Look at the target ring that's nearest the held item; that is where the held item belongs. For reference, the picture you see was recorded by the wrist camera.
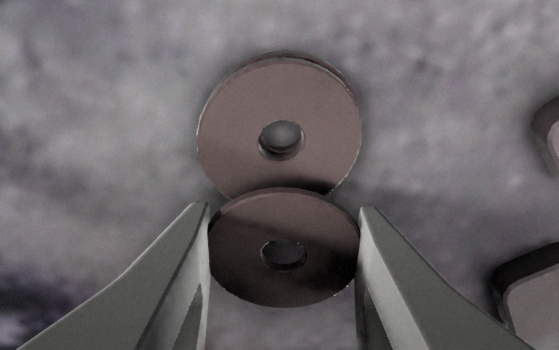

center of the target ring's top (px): (281,142)
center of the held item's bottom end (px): (283,247)
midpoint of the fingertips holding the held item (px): (283,229)
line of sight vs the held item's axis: 45°
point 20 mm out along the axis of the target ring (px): (301,201)
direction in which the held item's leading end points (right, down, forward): [0.02, -0.62, 0.79]
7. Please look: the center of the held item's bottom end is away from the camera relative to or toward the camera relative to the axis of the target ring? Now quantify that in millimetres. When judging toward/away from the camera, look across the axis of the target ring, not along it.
away, 19 mm
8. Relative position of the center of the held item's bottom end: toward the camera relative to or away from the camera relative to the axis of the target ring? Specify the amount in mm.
away, 19 mm
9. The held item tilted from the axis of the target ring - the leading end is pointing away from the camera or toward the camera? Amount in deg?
toward, 6°
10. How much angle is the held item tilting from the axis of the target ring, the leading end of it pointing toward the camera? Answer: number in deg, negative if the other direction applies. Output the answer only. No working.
6
